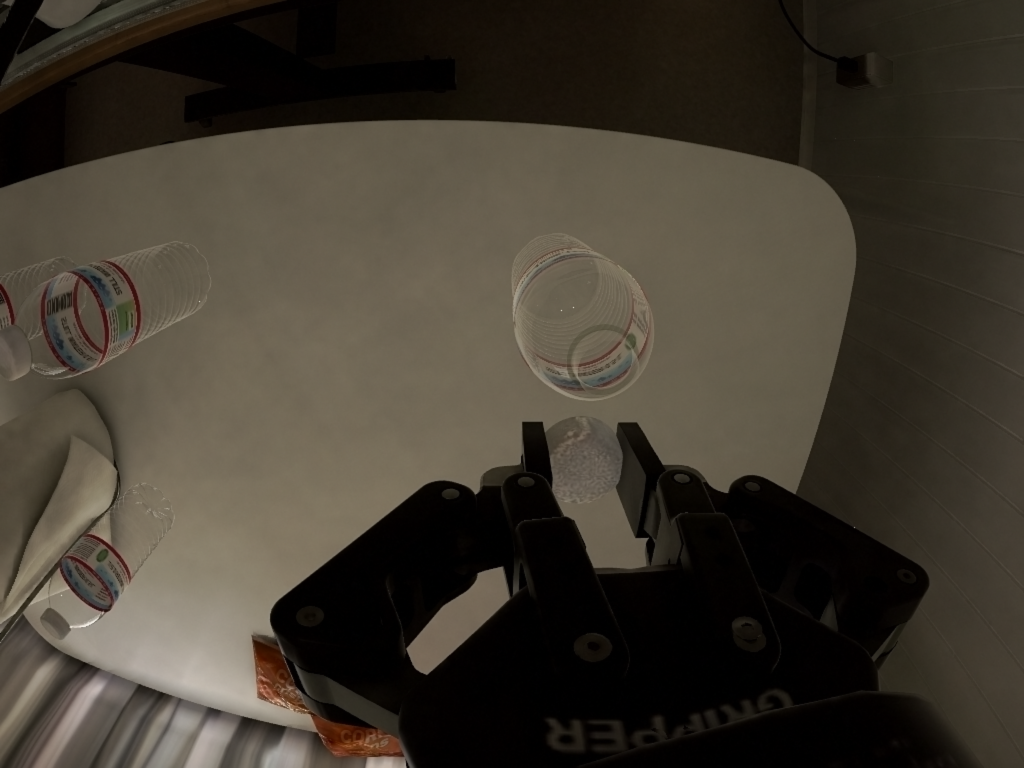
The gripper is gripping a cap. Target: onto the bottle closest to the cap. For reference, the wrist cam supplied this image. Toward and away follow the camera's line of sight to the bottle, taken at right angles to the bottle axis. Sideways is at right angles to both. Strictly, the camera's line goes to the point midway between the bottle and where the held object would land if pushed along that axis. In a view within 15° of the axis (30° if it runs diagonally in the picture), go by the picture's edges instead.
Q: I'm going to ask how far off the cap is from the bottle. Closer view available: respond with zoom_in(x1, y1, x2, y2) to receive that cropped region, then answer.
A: zoom_in(460, 280, 770, 590)
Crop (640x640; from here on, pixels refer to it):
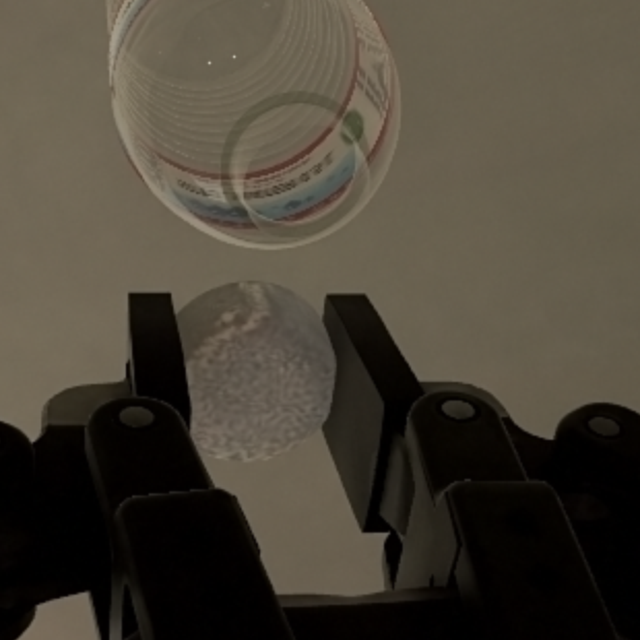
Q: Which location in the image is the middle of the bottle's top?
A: (307, 187)
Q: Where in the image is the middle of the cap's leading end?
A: (243, 356)
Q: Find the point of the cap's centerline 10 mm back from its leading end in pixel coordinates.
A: (252, 389)
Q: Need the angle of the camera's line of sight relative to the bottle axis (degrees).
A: 24
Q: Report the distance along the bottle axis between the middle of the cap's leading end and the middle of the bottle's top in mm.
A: 16.8 mm
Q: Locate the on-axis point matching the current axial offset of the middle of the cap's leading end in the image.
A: (328, 225)
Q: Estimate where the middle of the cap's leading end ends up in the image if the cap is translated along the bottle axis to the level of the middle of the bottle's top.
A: (230, 309)
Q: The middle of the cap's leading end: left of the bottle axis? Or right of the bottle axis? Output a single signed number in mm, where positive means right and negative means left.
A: -20.3
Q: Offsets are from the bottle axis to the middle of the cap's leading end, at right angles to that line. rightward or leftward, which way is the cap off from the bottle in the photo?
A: leftward
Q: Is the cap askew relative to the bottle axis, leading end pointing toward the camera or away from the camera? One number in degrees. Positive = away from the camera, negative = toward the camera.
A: -1
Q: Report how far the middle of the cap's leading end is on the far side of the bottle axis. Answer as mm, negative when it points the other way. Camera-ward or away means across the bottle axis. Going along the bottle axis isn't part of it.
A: 16.6
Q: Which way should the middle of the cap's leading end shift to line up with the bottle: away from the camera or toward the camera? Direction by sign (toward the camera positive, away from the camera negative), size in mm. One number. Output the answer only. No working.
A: 16.6
